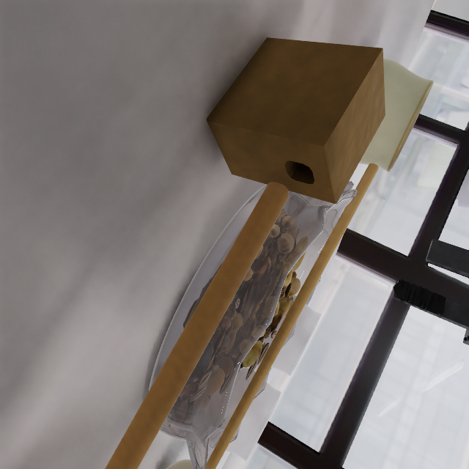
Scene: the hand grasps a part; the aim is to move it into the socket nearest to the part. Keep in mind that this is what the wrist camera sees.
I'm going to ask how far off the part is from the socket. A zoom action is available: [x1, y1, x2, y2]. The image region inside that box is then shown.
[190, 130, 330, 270]
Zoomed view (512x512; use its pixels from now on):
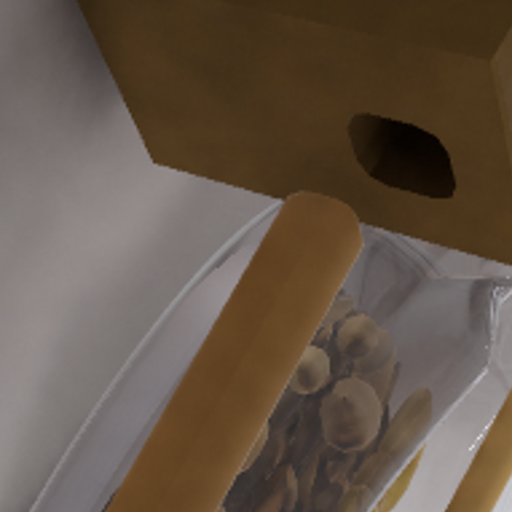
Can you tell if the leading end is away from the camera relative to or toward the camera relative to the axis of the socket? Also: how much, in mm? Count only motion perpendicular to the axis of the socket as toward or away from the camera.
Toward, 2 mm
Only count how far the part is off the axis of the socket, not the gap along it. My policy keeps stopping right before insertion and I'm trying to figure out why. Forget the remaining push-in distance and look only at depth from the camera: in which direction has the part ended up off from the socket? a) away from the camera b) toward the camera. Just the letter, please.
b
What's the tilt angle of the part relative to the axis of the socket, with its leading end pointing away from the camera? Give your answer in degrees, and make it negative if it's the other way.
-1.7
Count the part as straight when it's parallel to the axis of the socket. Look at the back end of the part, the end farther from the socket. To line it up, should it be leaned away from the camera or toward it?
Toward it
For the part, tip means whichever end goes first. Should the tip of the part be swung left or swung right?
It should be swung right.
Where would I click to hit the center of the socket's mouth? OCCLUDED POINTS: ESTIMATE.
(401, 156)
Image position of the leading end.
(330, 213)
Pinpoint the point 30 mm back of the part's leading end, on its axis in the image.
(165, 504)
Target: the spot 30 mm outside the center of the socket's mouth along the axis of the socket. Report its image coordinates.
(238, 423)
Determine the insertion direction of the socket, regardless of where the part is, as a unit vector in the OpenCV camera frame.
[0.50, -0.79, 0.34]
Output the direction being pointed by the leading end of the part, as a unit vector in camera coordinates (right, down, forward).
[0.48, -0.82, 0.31]
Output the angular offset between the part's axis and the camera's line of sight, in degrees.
63.6°
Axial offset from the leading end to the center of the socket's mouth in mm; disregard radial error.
10 mm
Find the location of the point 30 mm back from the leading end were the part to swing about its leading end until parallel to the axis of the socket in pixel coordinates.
(155, 495)
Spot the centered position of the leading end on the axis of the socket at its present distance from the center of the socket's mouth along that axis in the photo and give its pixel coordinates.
(351, 238)
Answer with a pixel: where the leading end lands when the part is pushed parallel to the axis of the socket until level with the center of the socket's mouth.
(381, 131)
